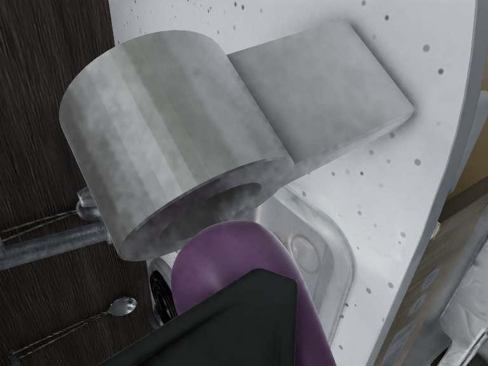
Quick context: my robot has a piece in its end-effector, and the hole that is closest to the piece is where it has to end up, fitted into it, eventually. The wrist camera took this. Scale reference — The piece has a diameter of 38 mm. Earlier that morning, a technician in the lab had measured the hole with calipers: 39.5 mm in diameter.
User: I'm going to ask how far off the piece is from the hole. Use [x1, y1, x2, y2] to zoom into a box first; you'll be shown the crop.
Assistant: [70, 80, 350, 360]
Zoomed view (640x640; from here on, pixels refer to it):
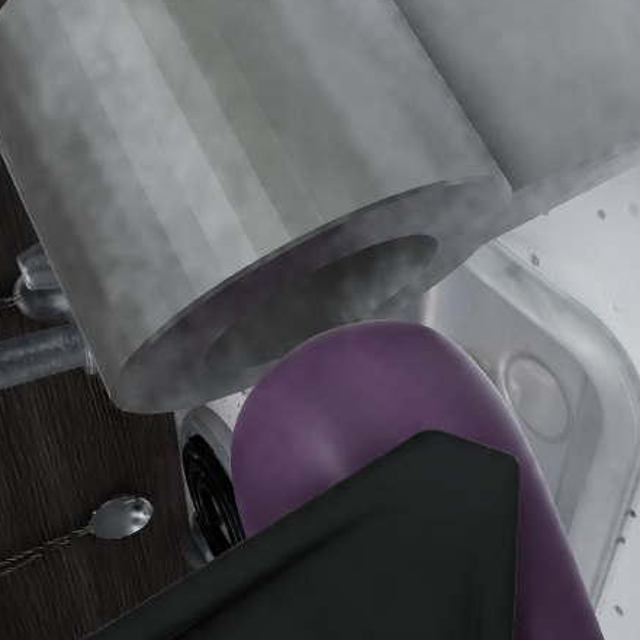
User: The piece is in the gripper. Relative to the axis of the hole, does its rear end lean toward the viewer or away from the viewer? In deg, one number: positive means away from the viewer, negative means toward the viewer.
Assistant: -1
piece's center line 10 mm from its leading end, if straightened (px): [349, 399]
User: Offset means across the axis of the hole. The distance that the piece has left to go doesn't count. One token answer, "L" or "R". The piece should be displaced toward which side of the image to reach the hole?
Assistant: R
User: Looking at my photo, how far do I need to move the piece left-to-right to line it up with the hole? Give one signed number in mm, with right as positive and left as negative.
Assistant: +3.2 mm
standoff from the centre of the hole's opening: 5.4 mm
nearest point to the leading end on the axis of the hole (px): [341, 337]
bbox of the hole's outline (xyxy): [204, 234, 437, 372]
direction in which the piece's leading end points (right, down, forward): [-0.45, -0.85, 0.29]
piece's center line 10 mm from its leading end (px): [346, 400]
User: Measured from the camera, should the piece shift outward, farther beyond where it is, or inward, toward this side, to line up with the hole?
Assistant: Outward
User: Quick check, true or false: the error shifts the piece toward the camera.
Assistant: True
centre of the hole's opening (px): [325, 306]
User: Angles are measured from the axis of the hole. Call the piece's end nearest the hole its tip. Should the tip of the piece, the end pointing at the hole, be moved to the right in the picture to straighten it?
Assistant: No
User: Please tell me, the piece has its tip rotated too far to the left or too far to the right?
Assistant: Too far to the right.
